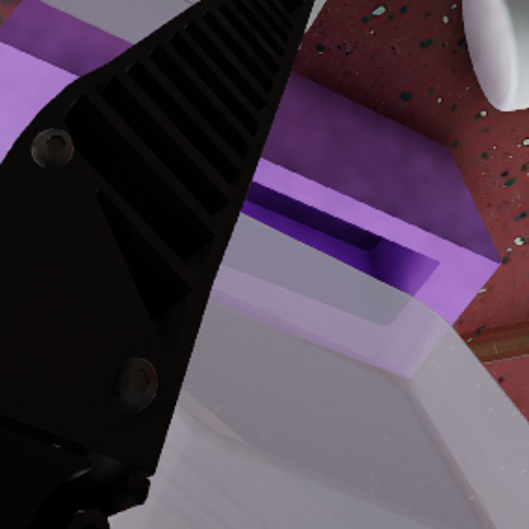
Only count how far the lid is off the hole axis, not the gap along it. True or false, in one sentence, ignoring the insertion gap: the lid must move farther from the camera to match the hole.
True, it must move farther from the camera.
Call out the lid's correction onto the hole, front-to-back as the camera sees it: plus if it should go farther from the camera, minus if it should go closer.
+5.9 mm
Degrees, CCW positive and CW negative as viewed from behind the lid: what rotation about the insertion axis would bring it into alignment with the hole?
2°
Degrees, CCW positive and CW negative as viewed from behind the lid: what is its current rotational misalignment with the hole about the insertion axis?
-2°
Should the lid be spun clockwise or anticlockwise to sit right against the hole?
anticlockwise
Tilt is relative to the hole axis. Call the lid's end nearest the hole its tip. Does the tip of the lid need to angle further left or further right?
Further right
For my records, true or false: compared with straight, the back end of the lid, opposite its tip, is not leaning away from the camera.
True
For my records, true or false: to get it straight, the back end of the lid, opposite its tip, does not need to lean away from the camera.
False
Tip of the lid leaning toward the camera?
No
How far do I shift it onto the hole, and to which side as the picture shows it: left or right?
0.7 mm to the right
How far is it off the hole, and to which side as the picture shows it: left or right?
0.7 mm to the left
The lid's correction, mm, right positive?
0.7 mm
